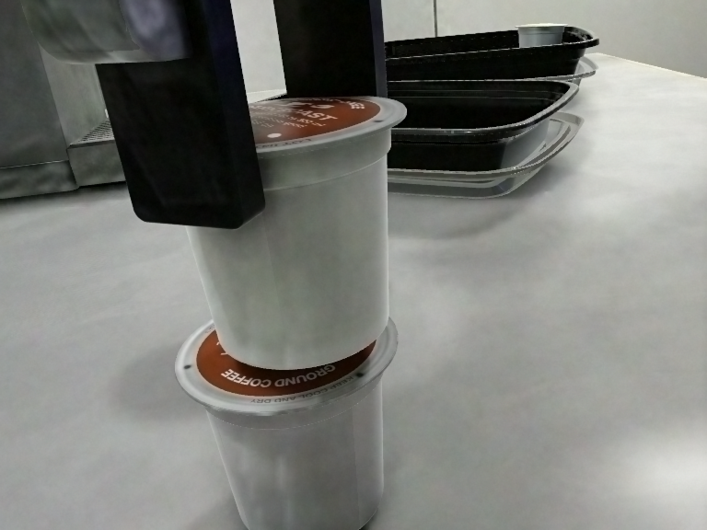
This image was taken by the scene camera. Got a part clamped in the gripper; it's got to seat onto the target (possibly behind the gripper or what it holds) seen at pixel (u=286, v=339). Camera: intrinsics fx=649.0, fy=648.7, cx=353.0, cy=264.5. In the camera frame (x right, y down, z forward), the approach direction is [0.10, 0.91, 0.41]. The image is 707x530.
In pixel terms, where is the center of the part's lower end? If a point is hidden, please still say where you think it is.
[304, 324]
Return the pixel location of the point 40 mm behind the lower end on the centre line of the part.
[277, 144]
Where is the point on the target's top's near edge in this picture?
[293, 394]
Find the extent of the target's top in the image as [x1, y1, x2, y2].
[189, 295, 382, 397]
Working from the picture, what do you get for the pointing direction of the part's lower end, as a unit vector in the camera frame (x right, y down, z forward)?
[0.10, 0.91, 0.40]
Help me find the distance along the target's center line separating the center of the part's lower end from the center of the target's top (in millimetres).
5.2 mm
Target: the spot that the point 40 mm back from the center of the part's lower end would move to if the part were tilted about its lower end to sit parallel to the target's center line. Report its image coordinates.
[277, 144]
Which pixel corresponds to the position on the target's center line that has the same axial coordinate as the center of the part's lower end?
[283, 319]
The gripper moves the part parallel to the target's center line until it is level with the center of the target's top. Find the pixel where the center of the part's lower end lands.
[307, 345]
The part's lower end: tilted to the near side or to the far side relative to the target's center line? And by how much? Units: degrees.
near side, 0.6 deg
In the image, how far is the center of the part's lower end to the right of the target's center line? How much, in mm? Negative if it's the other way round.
4.5
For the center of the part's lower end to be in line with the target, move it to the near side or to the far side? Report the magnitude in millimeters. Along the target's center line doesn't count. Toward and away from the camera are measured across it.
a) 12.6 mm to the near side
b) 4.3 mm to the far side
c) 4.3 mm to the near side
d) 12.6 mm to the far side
b
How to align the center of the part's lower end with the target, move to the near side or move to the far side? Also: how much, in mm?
far side, 4.3 mm
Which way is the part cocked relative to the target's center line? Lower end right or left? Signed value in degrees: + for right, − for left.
0.1
